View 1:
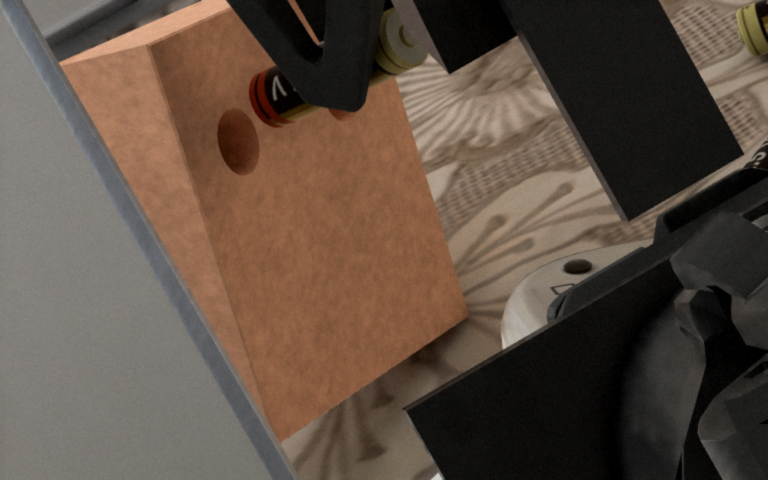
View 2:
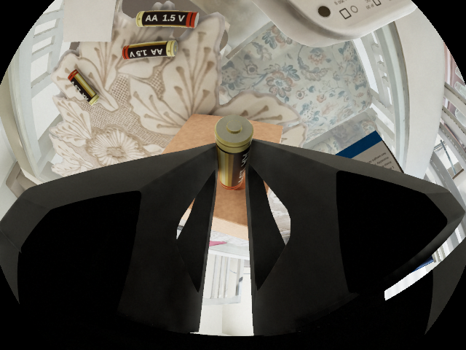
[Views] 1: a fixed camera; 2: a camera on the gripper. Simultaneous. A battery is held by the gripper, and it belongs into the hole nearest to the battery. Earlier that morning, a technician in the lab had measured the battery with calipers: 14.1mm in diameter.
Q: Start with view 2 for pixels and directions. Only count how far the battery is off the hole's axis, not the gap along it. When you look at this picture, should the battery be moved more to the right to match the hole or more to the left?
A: right
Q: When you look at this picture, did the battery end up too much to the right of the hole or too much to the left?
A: left
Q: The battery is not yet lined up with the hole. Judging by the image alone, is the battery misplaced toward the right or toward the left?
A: Toward the left
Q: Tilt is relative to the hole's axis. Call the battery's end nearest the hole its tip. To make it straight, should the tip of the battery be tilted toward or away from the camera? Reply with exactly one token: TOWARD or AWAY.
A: TOWARD
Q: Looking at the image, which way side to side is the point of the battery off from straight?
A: Left
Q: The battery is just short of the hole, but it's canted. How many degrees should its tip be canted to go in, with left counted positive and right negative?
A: -5°
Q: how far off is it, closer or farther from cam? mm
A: closer, 6.5 mm
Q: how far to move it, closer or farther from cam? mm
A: farther, 6.5 mm
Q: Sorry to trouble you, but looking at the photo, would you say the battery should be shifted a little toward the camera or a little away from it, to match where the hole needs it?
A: away
